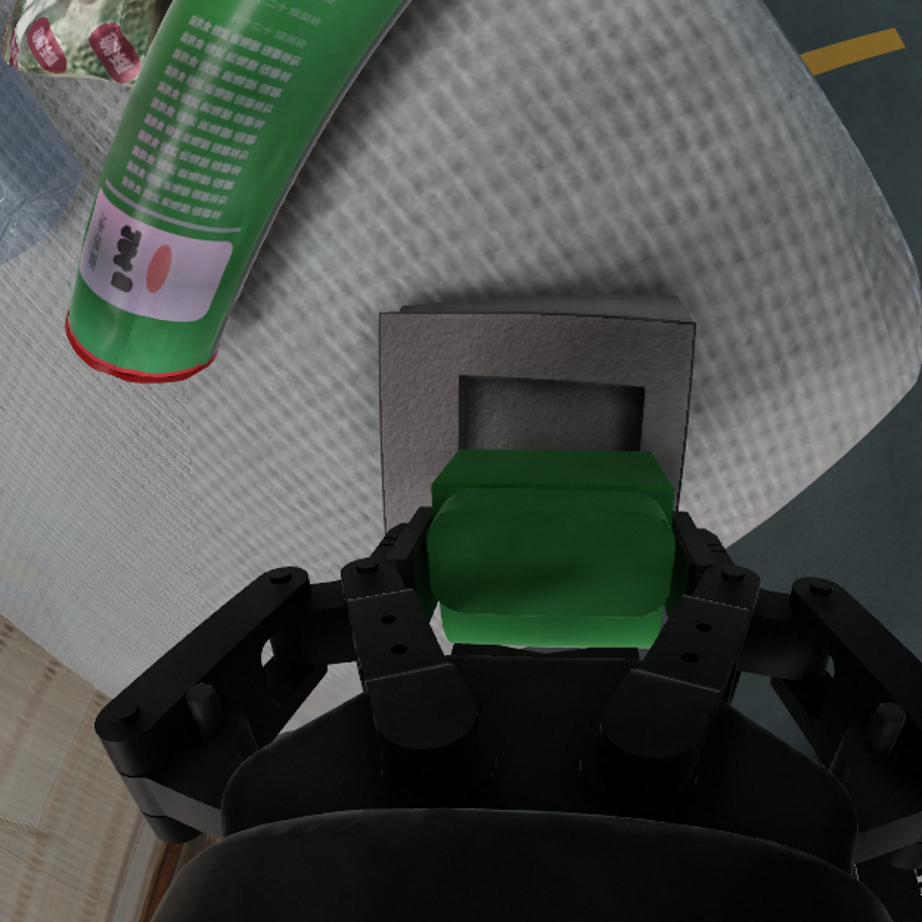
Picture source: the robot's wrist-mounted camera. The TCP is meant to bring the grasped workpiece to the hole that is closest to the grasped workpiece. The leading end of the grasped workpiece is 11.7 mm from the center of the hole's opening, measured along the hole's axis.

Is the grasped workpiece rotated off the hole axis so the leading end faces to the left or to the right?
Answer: left
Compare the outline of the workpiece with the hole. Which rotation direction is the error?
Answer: Counterclockwise
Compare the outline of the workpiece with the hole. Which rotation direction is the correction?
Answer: Clockwise
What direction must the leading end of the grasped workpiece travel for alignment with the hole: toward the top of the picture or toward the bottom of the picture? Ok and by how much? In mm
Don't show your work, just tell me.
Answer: 19.9 mm up
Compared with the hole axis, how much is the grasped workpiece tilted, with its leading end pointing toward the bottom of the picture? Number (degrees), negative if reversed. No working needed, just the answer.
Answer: -0.8
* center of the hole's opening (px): [545, 468]
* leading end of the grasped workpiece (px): [554, 537]
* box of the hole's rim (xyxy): [458, 374, 645, 561]
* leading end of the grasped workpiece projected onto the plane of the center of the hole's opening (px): [561, 525]
